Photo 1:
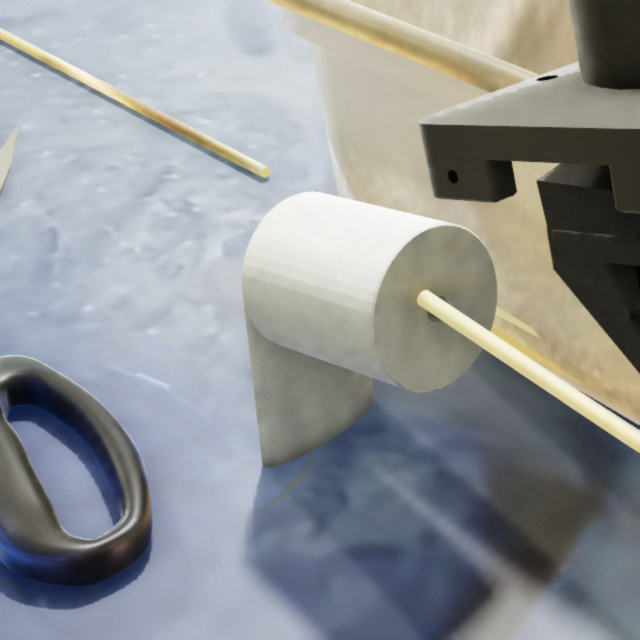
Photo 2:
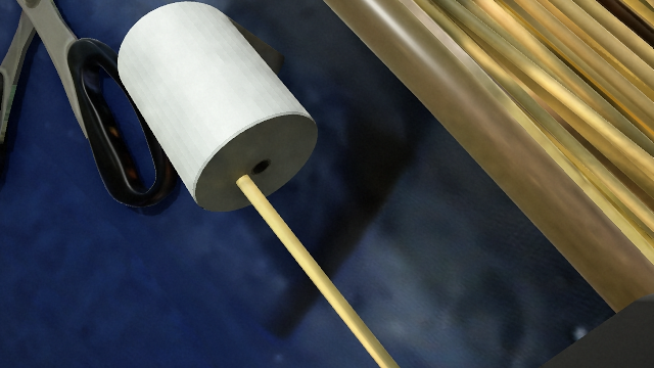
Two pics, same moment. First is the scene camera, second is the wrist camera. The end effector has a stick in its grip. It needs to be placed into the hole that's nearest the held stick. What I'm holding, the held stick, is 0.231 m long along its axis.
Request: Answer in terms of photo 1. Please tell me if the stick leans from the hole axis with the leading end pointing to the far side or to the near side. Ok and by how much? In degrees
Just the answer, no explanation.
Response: 7.5 degrees to the near side
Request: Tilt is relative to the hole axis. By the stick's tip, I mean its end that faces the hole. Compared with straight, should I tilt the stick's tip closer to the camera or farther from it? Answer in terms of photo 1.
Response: Farther from the camera.
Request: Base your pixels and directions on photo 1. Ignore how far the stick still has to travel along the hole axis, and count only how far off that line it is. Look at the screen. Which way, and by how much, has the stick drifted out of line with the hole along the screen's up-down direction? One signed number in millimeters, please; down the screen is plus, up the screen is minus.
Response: -1.6 mm
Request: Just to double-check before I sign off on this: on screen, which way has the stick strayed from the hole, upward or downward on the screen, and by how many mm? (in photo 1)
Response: Upward, 1.6 mm
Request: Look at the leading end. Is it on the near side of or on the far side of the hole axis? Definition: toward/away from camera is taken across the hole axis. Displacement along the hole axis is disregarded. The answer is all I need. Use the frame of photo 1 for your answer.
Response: Near side
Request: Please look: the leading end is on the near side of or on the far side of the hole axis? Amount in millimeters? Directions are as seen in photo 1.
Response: 6.9 mm to the near side
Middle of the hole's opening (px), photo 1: (437,308)
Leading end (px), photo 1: (423,297)
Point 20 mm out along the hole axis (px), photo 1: (498,326)
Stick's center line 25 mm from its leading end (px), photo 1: (499,347)
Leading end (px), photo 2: (241,178)
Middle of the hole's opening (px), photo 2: (261,167)
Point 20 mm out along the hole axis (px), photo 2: (300,221)
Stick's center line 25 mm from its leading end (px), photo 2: (299,250)
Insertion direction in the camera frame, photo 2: [-0.58, -0.74, 0.34]
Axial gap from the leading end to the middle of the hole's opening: 1.4 mm
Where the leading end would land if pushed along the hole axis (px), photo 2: (239,175)
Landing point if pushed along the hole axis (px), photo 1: (419,296)
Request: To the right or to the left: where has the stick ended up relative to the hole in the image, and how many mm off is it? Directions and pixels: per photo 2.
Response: To the left, 6.3 mm
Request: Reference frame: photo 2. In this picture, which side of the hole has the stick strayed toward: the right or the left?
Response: It has strayed toward the left.
